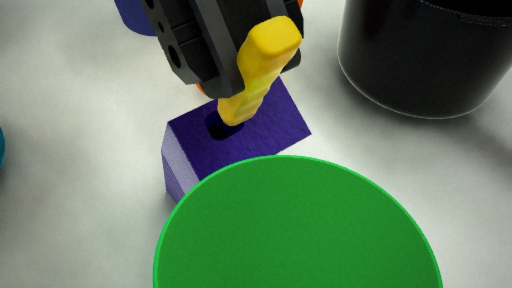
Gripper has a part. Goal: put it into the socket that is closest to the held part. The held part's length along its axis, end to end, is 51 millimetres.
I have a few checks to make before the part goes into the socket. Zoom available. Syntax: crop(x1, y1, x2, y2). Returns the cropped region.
crop(160, 30, 290, 160)
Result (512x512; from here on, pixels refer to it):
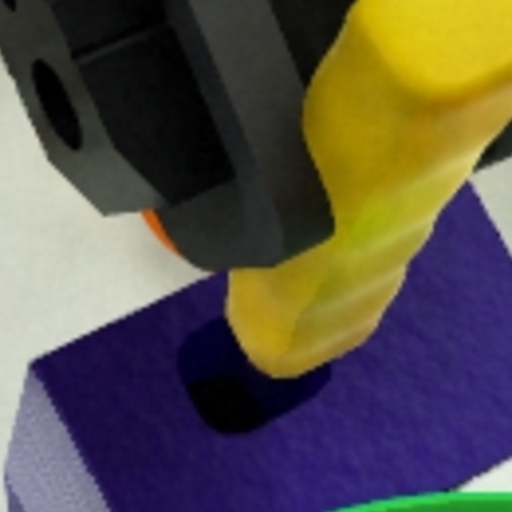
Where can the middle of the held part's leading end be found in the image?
[298, 319]
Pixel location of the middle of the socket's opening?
[254, 364]
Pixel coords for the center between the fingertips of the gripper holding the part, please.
[326, 104]
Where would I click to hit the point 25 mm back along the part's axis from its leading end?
[362, 197]
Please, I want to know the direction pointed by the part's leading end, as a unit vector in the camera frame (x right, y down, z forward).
[-0.23, 0.28, 0.93]
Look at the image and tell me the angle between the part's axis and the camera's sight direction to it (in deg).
23
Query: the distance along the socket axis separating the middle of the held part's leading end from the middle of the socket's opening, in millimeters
13.3
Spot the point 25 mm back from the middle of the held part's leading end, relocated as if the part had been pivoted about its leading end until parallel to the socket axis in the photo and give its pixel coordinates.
[369, 227]
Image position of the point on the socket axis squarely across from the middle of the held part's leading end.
[282, 326]
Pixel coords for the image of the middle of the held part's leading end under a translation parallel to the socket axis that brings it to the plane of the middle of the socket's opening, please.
[269, 357]
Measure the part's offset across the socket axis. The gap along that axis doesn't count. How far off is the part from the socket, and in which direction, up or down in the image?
0.7 mm up
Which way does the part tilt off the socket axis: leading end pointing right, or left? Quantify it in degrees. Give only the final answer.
1° right
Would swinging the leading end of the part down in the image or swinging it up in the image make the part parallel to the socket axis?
up
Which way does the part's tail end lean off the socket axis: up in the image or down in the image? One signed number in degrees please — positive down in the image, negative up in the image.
-5
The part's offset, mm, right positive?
1.3 mm
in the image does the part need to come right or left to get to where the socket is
left
